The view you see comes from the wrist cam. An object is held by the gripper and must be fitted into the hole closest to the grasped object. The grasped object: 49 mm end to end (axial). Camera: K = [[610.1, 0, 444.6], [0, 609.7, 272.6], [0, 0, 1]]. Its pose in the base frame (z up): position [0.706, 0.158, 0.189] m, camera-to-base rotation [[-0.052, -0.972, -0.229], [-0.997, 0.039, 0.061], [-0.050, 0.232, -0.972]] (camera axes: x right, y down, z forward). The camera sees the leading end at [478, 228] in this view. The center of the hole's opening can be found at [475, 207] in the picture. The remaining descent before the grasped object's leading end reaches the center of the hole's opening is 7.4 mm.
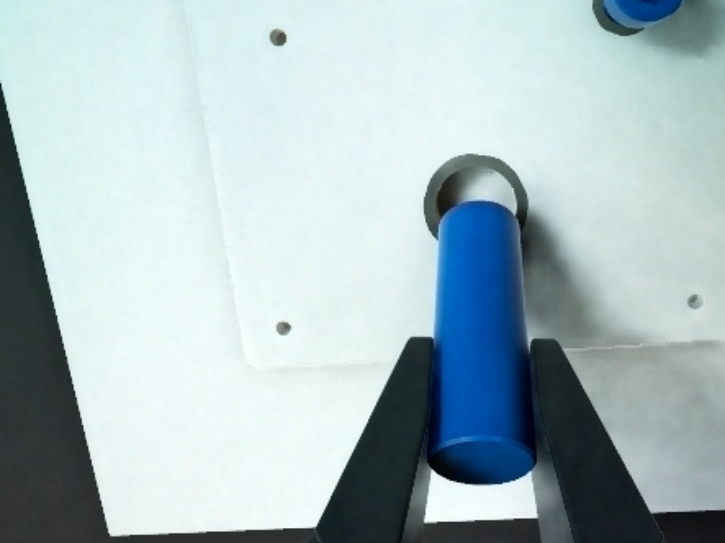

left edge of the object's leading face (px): [438, 228]
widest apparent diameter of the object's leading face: 80 px
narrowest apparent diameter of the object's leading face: 58 px
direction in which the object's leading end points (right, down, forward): [0.03, -0.74, 0.67]
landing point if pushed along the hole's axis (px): [478, 223]
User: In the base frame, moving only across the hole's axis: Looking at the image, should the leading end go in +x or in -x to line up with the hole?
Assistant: +x
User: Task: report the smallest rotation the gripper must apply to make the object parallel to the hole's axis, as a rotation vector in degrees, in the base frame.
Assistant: [1, 35, 0]
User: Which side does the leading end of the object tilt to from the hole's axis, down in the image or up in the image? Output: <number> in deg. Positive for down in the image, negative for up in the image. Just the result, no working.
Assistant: -35
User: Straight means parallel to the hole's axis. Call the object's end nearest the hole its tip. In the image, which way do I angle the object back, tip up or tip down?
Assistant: Tip down
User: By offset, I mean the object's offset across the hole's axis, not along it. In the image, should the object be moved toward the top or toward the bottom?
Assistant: Top
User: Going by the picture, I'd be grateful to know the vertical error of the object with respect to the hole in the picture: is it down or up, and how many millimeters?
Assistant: Down, 3.3 mm
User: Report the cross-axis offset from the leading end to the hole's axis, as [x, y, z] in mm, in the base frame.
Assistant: [3.4, 0.5, 0.0]
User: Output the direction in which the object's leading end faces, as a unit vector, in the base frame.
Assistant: [0.57, -0.01, -0.82]
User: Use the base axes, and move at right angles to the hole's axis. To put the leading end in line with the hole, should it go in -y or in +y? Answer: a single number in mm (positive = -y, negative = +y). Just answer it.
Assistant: -0.5
